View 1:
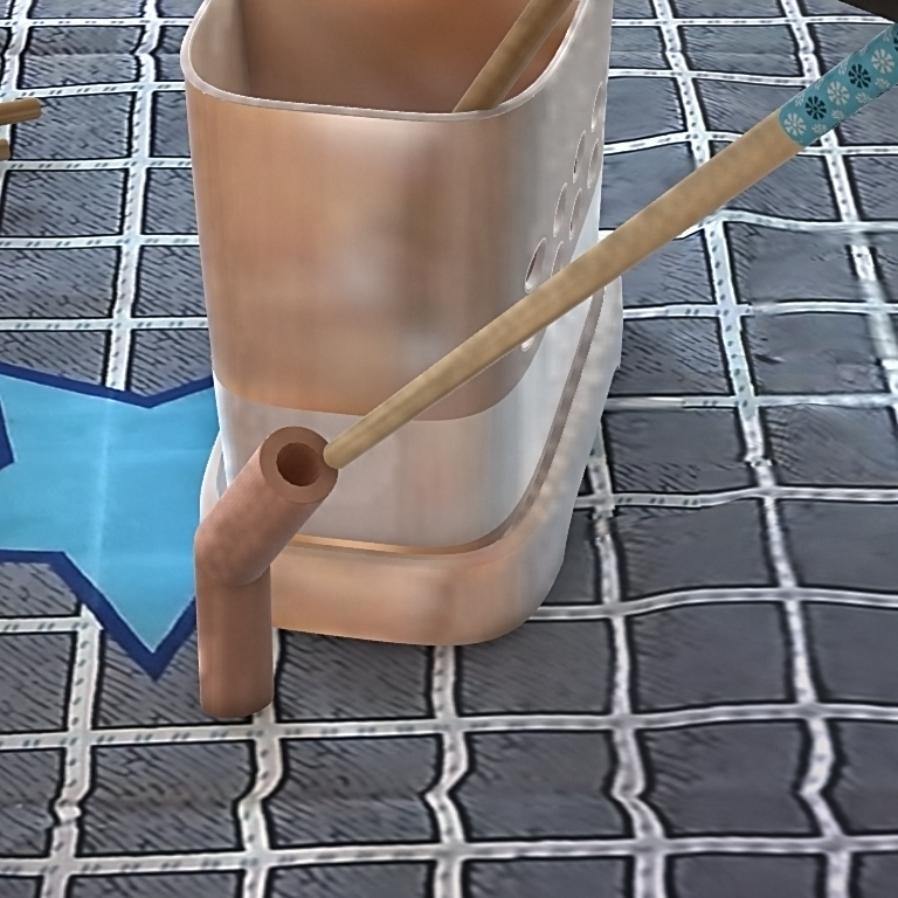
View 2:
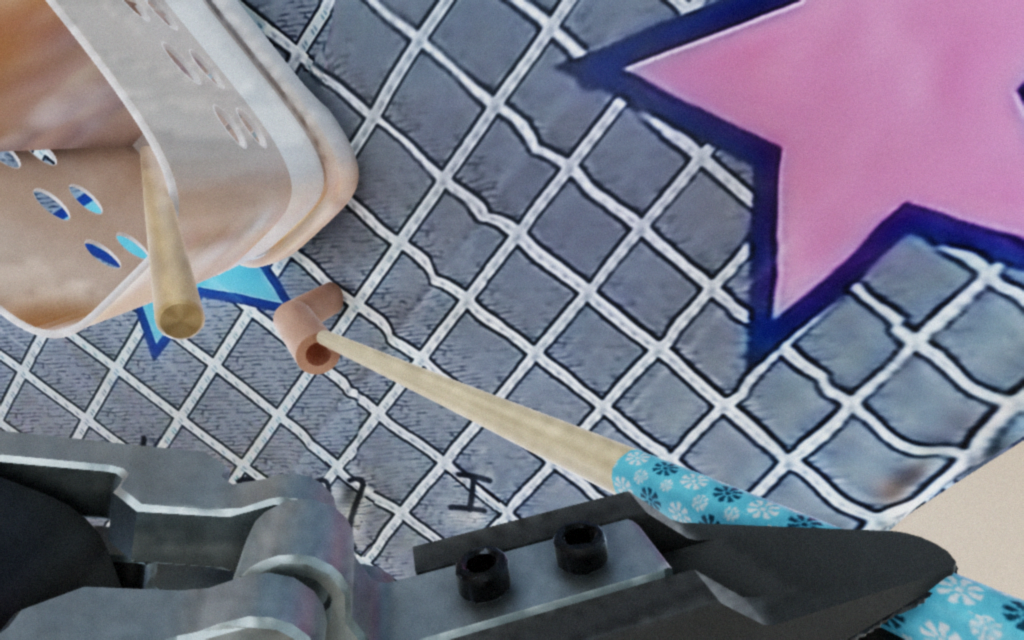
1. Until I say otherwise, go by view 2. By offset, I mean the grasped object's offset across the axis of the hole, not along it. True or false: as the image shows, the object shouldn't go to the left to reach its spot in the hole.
False

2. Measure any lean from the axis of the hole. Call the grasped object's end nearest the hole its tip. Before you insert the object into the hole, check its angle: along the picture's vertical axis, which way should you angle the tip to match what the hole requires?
Up

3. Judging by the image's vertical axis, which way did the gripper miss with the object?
Up

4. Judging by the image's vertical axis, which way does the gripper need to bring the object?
Down

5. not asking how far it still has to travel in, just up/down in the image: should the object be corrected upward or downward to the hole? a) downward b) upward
a

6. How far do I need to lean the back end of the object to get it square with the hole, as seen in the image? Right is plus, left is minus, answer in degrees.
-6°

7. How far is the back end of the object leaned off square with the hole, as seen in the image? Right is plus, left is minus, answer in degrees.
6°

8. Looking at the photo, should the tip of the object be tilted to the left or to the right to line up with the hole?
To the right.
